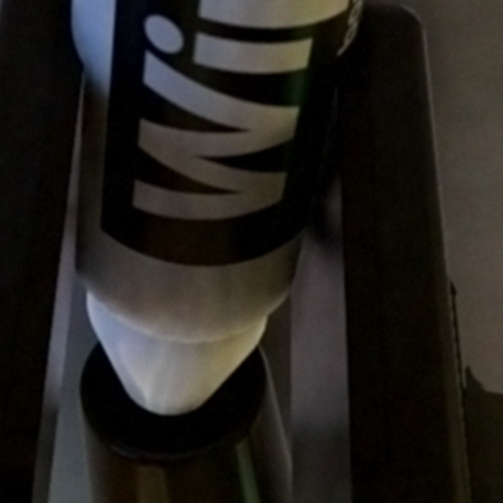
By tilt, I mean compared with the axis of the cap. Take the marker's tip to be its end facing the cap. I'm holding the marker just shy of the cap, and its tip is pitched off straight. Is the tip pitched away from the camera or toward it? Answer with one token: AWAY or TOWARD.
AWAY
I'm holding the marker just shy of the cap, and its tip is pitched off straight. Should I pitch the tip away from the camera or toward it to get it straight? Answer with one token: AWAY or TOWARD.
TOWARD
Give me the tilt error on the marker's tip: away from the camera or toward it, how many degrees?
Away from the camera, 7°
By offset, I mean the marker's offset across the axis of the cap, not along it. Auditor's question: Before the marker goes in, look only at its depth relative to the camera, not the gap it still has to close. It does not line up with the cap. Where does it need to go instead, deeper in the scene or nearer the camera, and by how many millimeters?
Deeper in the scene, 1 mm
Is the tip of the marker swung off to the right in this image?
No.
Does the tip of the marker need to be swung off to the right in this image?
Yes.
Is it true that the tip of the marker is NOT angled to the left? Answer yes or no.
no
